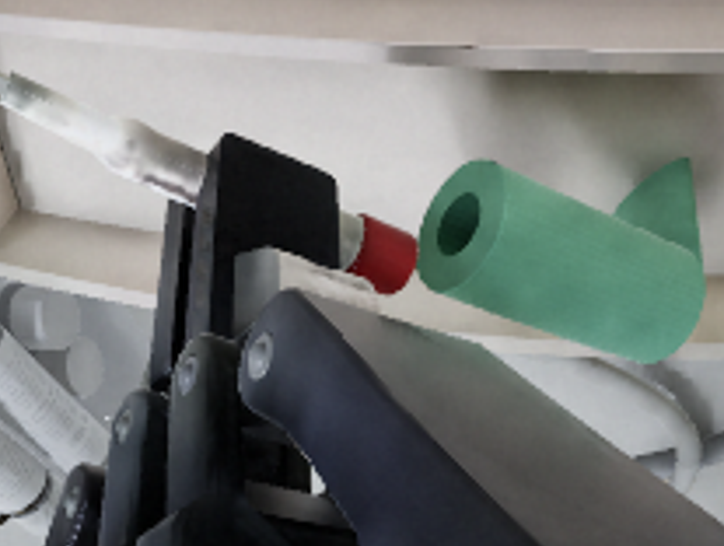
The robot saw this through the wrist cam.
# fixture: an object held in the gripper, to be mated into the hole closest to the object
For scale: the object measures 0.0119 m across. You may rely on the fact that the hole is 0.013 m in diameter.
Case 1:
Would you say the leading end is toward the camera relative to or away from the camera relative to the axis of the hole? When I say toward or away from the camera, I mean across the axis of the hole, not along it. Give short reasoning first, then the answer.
Leading end at (404, 267), hole at (458, 224)
Gap along the axis ≈ 13.7 mm
Pushed straight in, it lands at (466, 291)
Its miss has a component of 33.7 px toward the camera
Scale that way ≈ 2.92 px/mm
Offset = 33.7 / 2.92 = 11.5 mm
Final answer: toward

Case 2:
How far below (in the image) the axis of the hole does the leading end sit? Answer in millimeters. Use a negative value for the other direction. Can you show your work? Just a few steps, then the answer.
Leading end at (404, 267), hole at (458, 224)
Gap along the axis ≈ 13.7 mm
Pushed straight in, it lands at (466, 291)
Its miss has a component of 58.9 px down in the image
Scale that way ≈ 5.37 px/mm
Offset = 58.9 / 5.37 = 11.0 mm
Final answer: 11.0

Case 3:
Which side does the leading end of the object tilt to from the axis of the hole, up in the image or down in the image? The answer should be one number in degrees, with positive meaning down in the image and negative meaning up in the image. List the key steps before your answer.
Leading end at (404, 267)
50 mm back along its center line: (138, 152)
If it were straight, that would be at (140, 151)
The difference has a component of 1.8 px down in the image
At about 6.41 px/mm, that's 1.8 / 6.41 = 0.3 mm
Its back end leans asin(0.3 / 50) = 0° that way
Final answer: 0

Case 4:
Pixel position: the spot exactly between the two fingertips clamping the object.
(253, 182)

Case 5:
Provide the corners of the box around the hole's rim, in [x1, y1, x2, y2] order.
[437, 192, 480, 256]

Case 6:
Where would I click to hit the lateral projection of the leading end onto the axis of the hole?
(400, 198)
